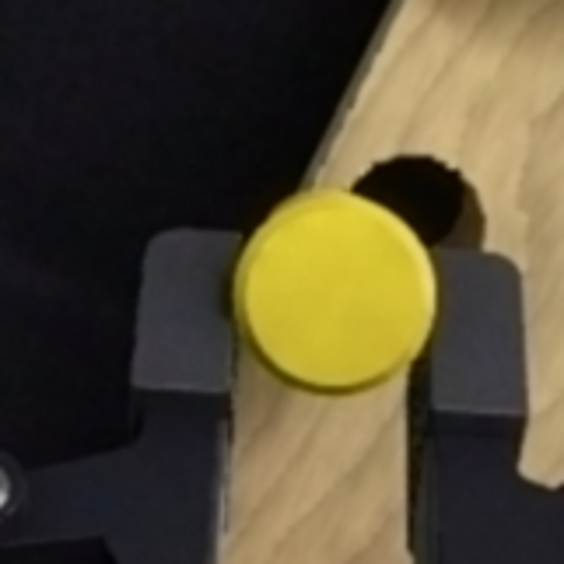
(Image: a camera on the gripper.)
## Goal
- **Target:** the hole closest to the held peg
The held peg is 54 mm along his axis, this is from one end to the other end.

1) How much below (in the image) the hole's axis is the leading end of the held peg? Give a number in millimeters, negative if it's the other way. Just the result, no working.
2.5
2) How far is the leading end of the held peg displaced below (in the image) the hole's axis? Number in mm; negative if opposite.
2.5
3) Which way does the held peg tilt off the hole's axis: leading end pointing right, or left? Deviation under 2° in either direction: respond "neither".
neither
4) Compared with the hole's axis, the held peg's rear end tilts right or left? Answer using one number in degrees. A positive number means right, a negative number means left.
1
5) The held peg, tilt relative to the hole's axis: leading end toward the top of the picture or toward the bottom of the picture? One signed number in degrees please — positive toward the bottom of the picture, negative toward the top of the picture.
7
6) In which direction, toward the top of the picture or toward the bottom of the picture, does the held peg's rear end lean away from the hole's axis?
Up
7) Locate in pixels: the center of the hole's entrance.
[410, 228]
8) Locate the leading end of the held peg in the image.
[324, 261]
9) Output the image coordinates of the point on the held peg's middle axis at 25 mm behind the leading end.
[328, 275]
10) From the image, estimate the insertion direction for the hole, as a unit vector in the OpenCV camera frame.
[0.06, -0.15, 0.99]
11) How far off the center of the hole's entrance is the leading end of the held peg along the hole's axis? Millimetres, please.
Unclear from nearly end-on: about 0 to 14 mm. A side view would help.
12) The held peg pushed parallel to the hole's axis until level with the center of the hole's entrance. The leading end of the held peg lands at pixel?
[325, 249]
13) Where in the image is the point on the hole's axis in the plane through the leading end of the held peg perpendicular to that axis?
[413, 239]
